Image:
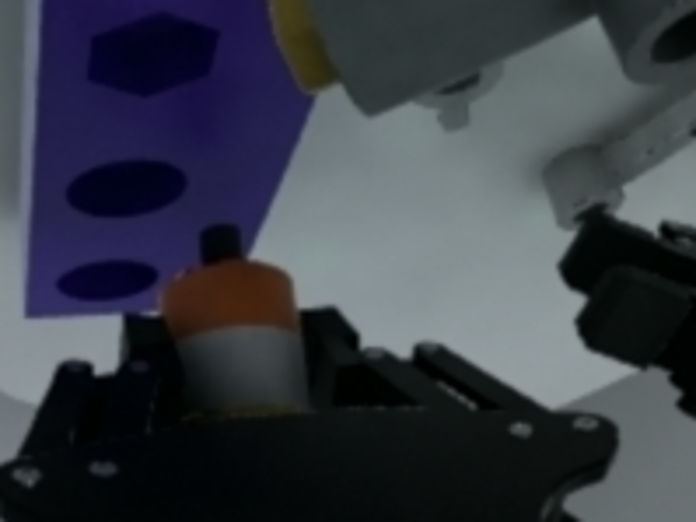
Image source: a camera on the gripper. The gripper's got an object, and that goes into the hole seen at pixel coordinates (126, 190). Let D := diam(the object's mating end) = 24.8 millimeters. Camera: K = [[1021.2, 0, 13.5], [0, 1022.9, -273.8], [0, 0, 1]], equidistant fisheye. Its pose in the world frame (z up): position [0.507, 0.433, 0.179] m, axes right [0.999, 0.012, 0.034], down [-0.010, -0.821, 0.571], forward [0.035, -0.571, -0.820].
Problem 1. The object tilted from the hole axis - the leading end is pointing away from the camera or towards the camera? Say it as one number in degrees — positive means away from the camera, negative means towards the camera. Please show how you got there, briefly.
If it were straight, the object would be seen about 64° from end-on
It's seen about 62° from end-on
Its rear end leans 64 - 62 = 2° towards the camera, so its leading end points away from the camera
Final answer: +2
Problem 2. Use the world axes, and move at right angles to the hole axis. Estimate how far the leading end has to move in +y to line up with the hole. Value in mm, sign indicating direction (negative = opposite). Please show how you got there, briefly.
Move right ≈ -17.8 mm, along [0.98, 0.20, 0.00]
Move away from the camera ≈ -3.2 mm, along [0.20, -0.98, 0.00]
y: -17.8 × 0.2 + -3.2 × -0.98 = -0.4 mm
Final answer: -0.4
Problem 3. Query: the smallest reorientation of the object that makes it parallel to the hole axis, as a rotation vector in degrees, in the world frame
[2, 4, 0]
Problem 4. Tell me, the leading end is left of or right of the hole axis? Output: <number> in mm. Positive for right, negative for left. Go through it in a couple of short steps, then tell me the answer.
Leading end at (219, 231), hole at (126, 190)
Gap along the axis ≈ 11.8 mm
Pushed straight in, it lands at (211, 183)
Its miss has a component of 84.6 px right
Scale that way ≈ 4.75 px/mm
Offset = 84.6 / 4.75 = 17.8 mm
Final answer: +17.8
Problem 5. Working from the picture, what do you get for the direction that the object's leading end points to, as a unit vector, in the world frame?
[0.07, -0.04, -1.00]
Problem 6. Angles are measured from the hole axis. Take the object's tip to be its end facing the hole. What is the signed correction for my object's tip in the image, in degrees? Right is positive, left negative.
-3°
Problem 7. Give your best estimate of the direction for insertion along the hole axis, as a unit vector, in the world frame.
[0.00, 0.00, -1.00]
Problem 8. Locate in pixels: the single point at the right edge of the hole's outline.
(187, 180)
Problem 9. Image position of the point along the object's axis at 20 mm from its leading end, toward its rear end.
(228, 317)
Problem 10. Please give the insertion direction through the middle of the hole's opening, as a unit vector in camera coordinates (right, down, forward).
[-0.03, -0.57, 0.82]
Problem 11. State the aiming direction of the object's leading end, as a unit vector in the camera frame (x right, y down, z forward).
[0.03, -0.54, 0.84]
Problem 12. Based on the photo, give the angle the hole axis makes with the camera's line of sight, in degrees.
61
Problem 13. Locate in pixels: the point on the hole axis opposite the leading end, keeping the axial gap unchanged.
(132, 239)
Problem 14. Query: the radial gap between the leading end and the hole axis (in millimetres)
18.1
